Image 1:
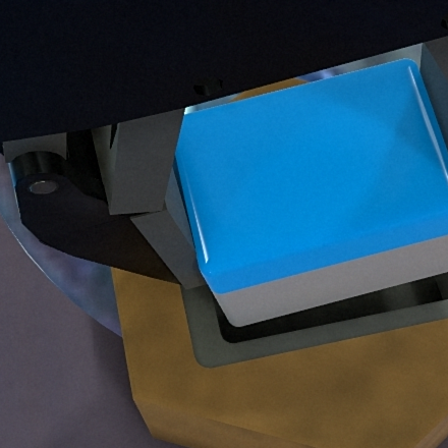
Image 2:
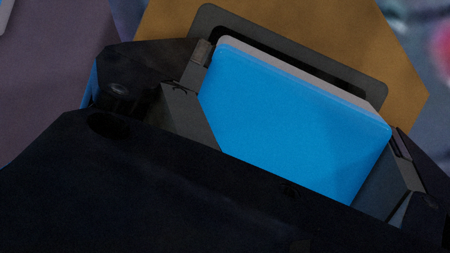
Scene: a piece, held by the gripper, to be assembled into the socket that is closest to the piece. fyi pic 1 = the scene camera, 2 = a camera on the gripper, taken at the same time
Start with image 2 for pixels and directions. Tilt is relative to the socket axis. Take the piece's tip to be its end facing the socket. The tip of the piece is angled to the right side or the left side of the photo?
It is angled to the right side.
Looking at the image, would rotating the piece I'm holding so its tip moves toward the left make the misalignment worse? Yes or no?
No
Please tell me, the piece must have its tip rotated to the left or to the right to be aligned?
To the left.
